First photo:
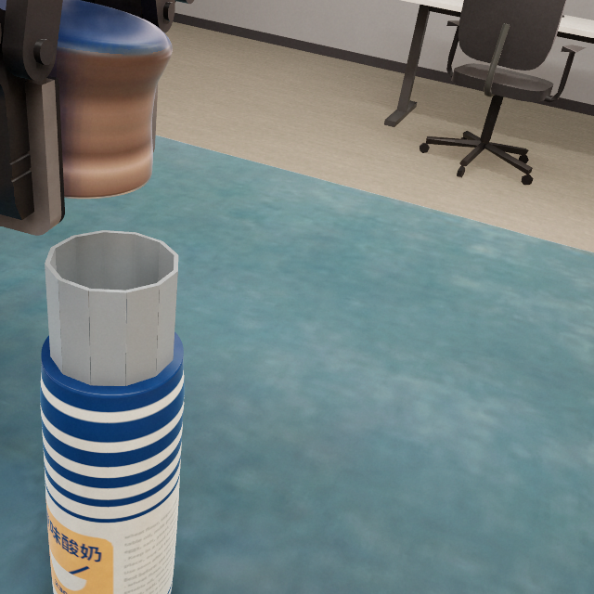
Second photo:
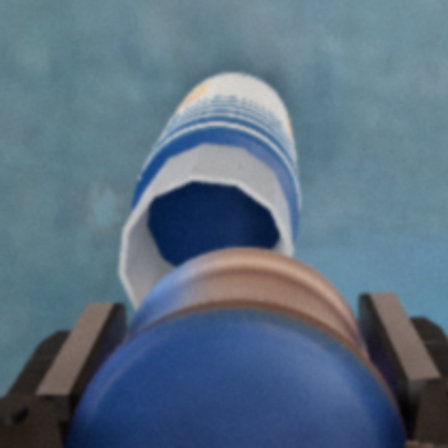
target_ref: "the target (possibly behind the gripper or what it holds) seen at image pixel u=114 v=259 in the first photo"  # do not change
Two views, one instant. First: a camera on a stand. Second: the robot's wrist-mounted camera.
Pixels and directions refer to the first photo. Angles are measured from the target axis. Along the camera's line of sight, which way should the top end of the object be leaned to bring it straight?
Away from the camera

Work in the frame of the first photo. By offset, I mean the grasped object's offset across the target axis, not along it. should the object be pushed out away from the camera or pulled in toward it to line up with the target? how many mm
pushed out away from the camera, 3.5 mm

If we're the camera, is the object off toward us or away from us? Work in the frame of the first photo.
toward us

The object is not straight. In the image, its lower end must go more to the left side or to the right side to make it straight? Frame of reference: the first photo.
right

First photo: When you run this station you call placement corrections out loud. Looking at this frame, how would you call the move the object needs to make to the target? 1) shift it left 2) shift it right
2

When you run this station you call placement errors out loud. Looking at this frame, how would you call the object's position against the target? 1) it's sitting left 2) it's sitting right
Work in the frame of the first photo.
1

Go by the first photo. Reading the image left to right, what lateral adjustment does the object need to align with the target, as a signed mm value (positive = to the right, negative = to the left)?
+13.0 mm
